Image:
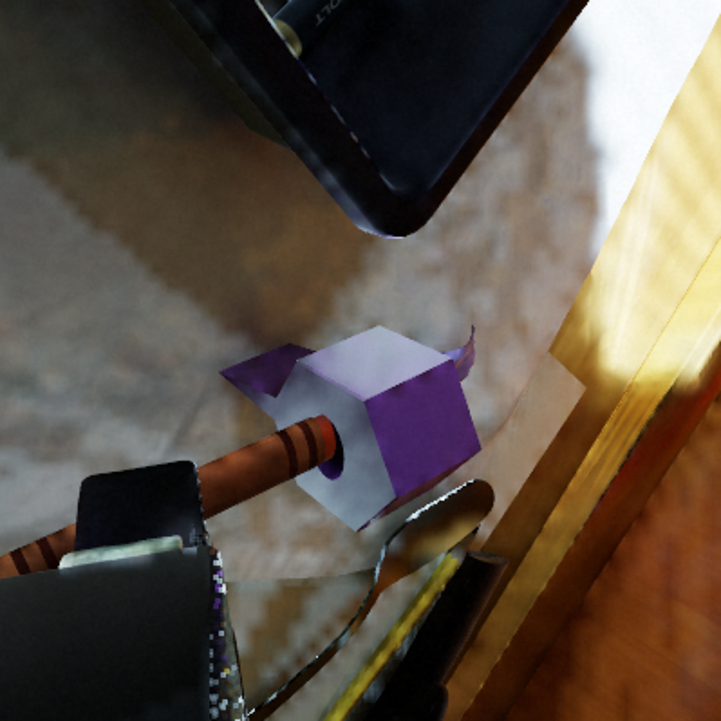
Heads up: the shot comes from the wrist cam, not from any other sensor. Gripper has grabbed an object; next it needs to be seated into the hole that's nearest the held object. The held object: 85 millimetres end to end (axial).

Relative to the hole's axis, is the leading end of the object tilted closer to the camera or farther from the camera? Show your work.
Leading end at (327, 435)
50 mm back along its center line: (114, 535)
If it were straight, that would be at (120, 537)
The difference has a component of 6.4 px farther from the camera
At about 1.09 px/mm, that's 6.4 / 1.09 = 5.9 mm
Its rear end leans asin(5.9 / 50) = 7° that way, so its leading end points closer to the camera
=> Closer
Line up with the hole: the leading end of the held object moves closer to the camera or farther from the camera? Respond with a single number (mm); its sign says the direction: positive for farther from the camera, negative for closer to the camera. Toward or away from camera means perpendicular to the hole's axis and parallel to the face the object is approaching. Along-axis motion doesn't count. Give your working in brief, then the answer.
Leading end at (327, 435), hole at (326, 448)
Gap along the axis ≈ 5.8 mm
Pushed straight in, it lands at (347, 425)
Its miss has a component of 29.2 px closer to the camera
Scale that way ≈ 2.46 px/mm
Offset = 29.2 / 2.46 = 11.9 mm
=> 11.9
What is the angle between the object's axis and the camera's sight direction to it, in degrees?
64
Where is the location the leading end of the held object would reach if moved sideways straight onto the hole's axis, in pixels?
(307, 458)
